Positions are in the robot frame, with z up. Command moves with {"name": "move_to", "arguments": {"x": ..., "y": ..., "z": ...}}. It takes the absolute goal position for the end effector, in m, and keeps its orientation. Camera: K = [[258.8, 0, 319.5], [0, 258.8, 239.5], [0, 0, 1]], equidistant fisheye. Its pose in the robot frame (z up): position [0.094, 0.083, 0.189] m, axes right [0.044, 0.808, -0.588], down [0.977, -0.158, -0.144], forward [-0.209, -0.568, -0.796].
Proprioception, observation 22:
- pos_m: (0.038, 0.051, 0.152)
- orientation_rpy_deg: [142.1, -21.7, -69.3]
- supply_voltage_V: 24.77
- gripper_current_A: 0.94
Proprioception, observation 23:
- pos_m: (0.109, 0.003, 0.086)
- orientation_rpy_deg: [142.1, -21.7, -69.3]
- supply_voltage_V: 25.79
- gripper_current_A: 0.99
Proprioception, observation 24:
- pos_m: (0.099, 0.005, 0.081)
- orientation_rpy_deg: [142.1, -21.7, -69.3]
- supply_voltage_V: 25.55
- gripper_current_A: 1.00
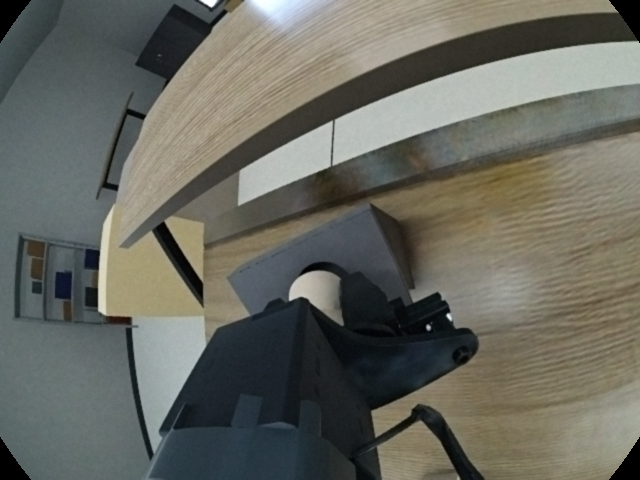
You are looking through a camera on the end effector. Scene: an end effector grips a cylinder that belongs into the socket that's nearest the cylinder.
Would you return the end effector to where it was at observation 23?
{"name": "move_to", "arguments": {"x": 0.109, "y": 0.003, "z": 0.086}}
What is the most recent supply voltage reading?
25.55 V
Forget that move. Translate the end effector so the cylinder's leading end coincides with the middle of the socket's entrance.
{"name": "move_to", "arguments": {"x": 0.095, "y": 0.002, "z": 0.070}}
